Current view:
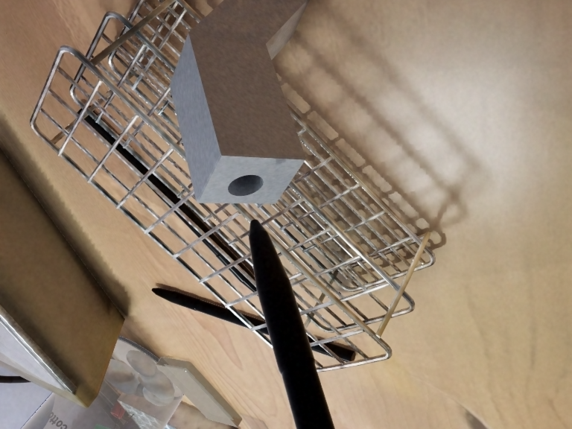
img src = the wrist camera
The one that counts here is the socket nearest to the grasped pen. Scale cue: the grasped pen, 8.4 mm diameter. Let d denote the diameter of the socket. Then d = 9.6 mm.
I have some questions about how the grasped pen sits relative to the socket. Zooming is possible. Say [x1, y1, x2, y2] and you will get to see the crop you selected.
[160, 160, 340, 340]
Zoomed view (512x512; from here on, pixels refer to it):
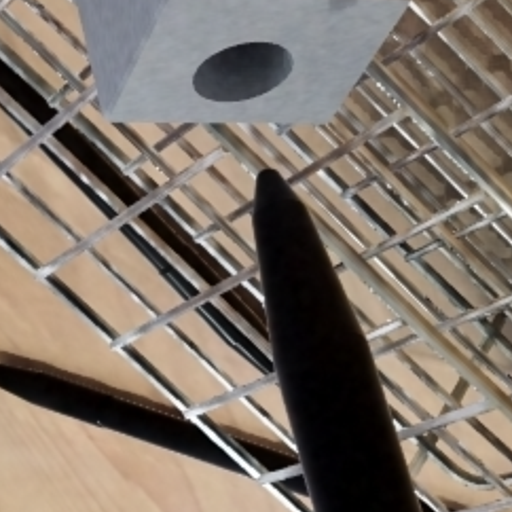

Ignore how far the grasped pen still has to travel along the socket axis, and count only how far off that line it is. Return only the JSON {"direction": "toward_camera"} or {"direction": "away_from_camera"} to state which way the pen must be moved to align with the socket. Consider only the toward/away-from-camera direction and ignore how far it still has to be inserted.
{"direction": "toward_camera"}

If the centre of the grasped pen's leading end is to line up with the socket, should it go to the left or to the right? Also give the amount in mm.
right, 0.4 mm

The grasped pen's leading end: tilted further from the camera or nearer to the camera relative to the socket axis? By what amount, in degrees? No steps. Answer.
further, 5 deg

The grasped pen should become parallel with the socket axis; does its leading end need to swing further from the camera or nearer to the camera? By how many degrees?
nearer, 5 deg

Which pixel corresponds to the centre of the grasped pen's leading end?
[266, 172]

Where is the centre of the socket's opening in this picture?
[243, 72]

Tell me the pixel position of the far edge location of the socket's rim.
[250, 99]

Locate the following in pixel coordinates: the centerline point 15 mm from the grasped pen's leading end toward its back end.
[306, 309]

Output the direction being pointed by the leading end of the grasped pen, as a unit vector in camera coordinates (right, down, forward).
[-0.26, -0.79, 0.56]

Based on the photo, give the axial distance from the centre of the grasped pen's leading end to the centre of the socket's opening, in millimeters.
9.7 mm

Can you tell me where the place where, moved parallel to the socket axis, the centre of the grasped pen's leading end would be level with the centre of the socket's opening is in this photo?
[242, 86]
